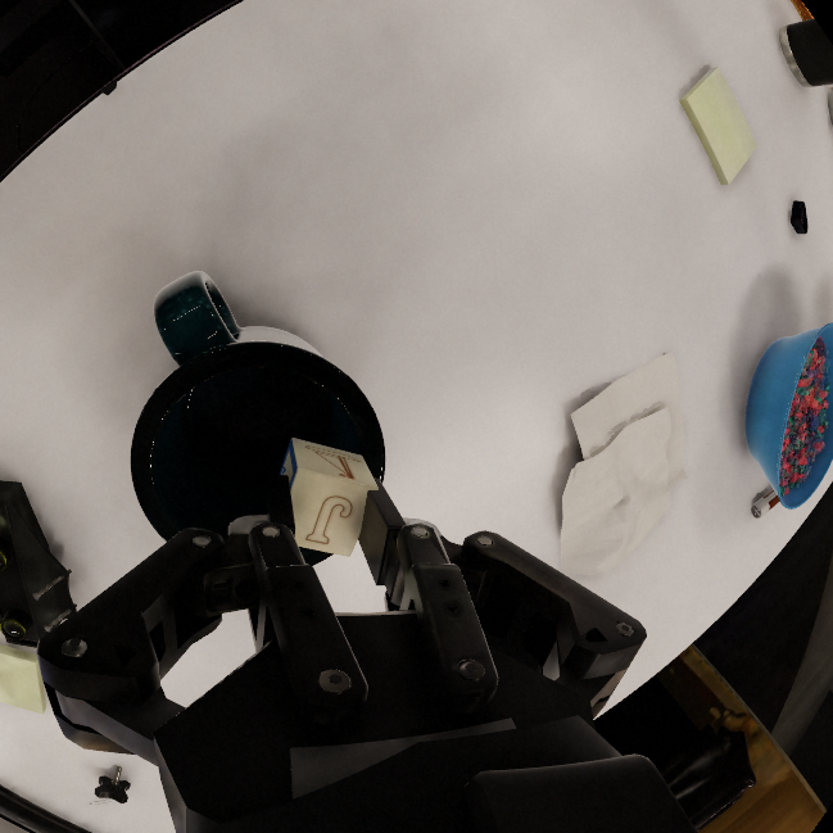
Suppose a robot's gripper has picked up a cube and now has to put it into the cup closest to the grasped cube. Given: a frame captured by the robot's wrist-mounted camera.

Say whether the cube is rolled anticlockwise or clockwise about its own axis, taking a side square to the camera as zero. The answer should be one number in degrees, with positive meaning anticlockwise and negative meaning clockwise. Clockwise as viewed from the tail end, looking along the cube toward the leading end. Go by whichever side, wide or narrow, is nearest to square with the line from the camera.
-31

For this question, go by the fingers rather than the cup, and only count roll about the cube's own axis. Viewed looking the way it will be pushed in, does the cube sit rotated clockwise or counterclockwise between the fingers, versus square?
clockwise

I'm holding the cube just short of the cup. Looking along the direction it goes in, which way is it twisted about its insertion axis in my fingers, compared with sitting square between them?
Clockwise

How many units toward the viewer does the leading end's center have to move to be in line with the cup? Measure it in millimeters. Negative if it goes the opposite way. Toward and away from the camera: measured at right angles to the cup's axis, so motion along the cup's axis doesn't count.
6.1

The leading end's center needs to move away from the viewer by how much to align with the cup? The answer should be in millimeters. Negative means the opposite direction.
-6.1
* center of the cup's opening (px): (258, 473)
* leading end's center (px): (315, 478)
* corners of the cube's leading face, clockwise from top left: (291, 436), (362, 455), (338, 517), (269, 501)
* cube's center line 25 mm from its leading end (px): (323, 509)
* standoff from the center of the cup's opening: 0.6 mm
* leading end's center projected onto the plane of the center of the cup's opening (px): (315, 478)
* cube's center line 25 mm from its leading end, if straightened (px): (324, 508)
